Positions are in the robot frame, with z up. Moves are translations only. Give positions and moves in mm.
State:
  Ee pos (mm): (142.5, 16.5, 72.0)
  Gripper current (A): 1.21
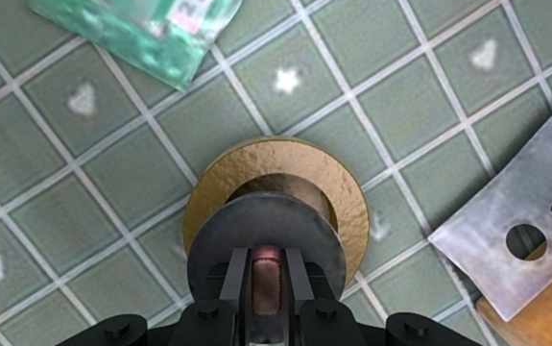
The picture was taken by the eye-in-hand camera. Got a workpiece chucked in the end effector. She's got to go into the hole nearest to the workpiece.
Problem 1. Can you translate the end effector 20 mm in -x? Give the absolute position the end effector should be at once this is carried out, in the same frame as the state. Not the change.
(122.5, 16.5, 72.0)
